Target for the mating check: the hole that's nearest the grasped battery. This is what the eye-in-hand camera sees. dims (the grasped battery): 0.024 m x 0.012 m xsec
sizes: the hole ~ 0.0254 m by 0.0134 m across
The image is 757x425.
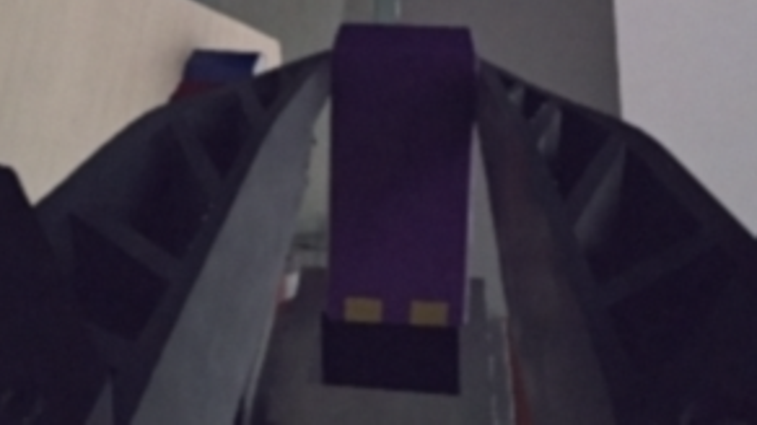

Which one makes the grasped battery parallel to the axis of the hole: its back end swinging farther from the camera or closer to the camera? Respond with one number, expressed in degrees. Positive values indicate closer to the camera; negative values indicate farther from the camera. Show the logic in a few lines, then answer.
Leading end at (396, 300)
30 mm back along its center line: (401, 141)
If it were straight, that would be at (398, 159)
The difference has a component of 20.1 px farther from the camera
At about 4.08 px/mm, that's 20.1 / 4.08 = 4.9 mm
Its back end leans asin(4.9 / 30) = 9° that way, so its leading end points closer to the camera
Final answer: 9
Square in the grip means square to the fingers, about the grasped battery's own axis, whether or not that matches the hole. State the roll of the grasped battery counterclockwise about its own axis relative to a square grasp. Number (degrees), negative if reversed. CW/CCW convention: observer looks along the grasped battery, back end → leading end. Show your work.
Across its leading end, its midline runs from (329, 297) to (464, 304)
Square in the fingers, that would run from (329, 296) to (464, 304)
So it's rolled about 1° counterclockwise
Final answer: 1
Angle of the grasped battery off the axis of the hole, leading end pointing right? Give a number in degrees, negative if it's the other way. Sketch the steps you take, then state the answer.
Leading end at (396, 300)
30 mm back along its center line: (401, 141)
If it were straight, that would be at (398, 159)
The difference has a component of 3.8 px right
At about 5.93 px/mm, that's 3.8 / 5.93 = 0.6 mm
Its back end leans asin(0.6 / 30) = 1° that way, so its leading end points left
Final answer: -1
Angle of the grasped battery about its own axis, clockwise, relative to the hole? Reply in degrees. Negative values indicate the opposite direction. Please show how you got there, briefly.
Across its leading end, its midline runs from (329, 297) to (464, 304)
Matched to the hole, that would run from (329, 295) to (464, 306)
So it's rolled about 2° counterclockwise
Final answer: -2
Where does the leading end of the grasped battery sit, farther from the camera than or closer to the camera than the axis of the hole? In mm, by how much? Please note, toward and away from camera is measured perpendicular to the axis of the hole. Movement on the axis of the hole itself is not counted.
Farther, 5.5 mm
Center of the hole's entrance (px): (385, 350)
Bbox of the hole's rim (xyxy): [305, 309, 461, 397]
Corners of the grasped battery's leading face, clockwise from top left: (333, 272), (462, 279), (467, 331), (324, 323)
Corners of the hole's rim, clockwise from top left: (319, 309), (459, 319), (461, 397), (305, 384)
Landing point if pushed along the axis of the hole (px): (396, 320)
